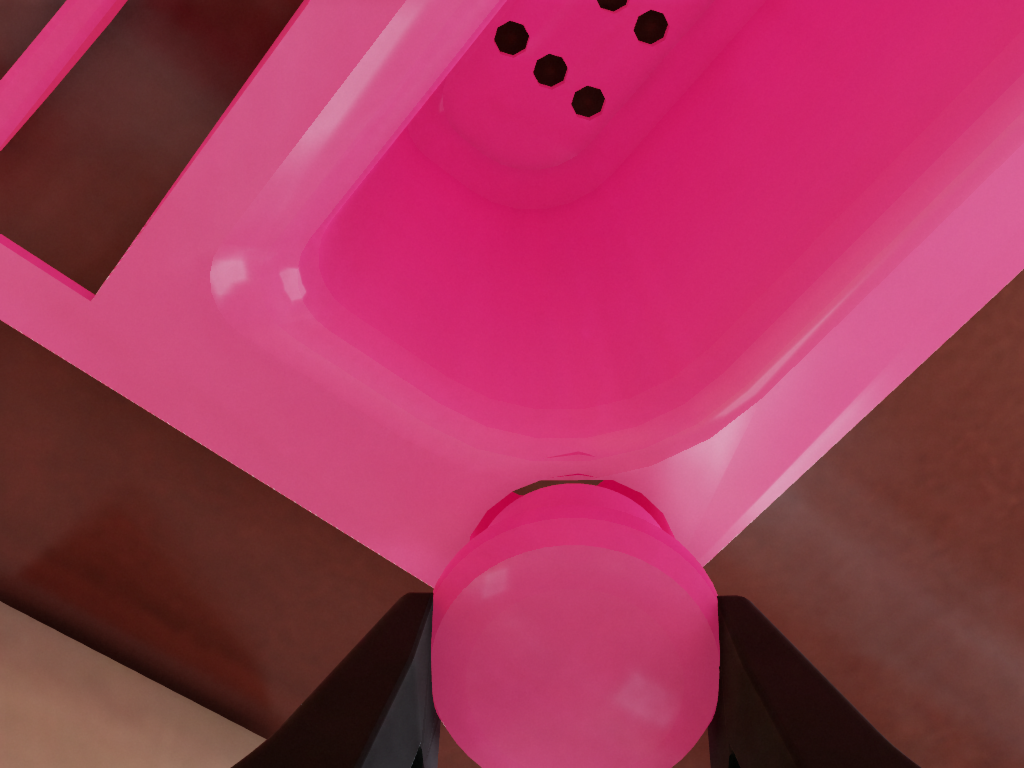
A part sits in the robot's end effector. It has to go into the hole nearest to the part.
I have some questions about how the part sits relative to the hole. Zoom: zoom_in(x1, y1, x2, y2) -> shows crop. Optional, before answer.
zoom_in(340, 248, 860, 768)
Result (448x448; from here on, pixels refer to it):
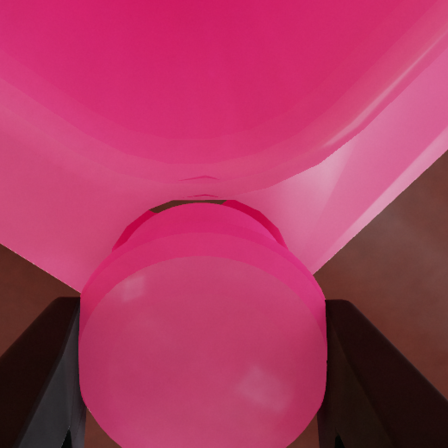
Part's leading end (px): (201, 282)
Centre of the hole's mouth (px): (199, 270)
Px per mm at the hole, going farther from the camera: 6.1
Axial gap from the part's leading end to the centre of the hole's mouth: 5.0 mm
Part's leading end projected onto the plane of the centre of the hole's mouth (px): (198, 259)
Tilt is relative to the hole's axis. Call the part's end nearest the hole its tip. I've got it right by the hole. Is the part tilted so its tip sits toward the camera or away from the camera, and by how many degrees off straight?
Tip away from the camera, 10°
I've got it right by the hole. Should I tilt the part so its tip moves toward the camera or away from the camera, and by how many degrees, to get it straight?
Tip toward the camera, 10°
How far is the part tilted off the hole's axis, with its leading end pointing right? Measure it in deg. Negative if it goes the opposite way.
4
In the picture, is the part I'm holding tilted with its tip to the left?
No
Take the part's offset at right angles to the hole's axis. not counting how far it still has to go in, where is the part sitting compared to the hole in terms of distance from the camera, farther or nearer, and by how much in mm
nearer, 1.7 mm
